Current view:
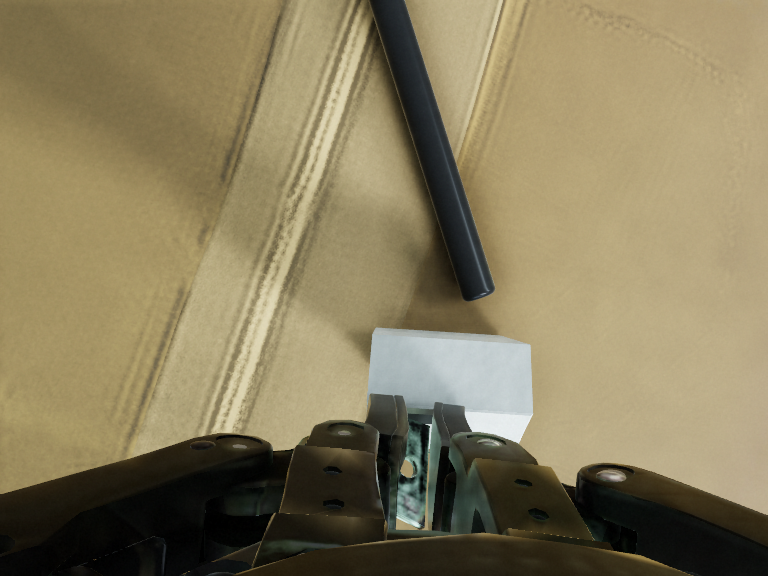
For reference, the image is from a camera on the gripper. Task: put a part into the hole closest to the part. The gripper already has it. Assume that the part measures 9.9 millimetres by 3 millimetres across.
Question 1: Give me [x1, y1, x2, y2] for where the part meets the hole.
[300, 340, 520, 560]
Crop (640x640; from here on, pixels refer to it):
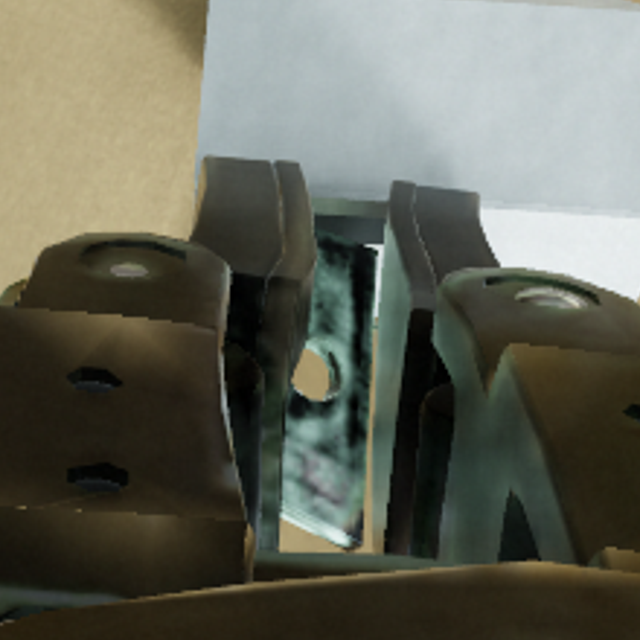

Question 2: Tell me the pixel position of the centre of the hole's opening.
(317, 227)

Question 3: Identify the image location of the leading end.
(320, 226)

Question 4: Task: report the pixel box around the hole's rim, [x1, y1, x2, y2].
[241, 208, 396, 245]

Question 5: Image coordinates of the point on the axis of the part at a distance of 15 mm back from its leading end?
(309, 404)

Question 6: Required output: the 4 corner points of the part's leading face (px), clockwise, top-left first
(259, 220), (273, 209), (381, 232), (366, 243)

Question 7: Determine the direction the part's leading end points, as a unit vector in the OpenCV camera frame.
[0.07, -0.86, 0.50]

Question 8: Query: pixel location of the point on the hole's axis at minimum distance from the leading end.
(317, 238)

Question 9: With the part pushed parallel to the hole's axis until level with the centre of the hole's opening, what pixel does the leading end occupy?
(321, 215)

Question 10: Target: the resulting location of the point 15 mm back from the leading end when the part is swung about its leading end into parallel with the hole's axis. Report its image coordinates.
(311, 403)

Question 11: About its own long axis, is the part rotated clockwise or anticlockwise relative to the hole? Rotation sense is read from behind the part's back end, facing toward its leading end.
clockwise

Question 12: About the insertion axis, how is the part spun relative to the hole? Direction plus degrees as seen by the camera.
CW 21°

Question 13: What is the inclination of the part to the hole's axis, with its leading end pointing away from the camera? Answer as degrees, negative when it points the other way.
-1

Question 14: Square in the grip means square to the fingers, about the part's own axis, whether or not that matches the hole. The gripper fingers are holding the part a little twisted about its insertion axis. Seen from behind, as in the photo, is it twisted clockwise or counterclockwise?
Clockwise

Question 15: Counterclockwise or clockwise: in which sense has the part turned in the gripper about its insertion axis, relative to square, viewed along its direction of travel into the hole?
Clockwise

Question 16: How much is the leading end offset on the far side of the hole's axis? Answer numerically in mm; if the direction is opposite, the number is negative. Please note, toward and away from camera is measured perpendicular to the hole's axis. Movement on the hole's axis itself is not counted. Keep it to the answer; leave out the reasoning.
-3
